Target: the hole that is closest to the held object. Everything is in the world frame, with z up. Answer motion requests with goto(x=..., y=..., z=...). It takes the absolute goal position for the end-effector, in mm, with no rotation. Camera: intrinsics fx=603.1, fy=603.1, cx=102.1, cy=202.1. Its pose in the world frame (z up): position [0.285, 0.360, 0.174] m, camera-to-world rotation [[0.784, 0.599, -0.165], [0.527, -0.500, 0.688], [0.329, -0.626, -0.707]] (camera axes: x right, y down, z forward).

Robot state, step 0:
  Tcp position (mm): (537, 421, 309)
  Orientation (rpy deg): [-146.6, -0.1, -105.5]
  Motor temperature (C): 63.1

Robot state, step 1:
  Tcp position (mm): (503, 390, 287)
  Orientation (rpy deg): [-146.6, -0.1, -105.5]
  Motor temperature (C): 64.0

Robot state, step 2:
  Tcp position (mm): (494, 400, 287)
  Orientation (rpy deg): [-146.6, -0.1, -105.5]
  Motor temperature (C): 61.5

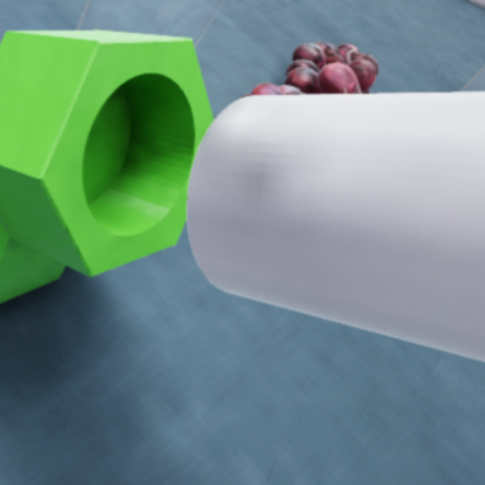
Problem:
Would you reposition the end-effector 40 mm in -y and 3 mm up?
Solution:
goto(x=494, y=360, z=290)
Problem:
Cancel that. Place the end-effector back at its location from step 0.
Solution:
goto(x=537, y=421, z=309)
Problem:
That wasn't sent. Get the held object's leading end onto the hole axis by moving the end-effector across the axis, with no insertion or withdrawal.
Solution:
goto(x=496, y=406, z=286)
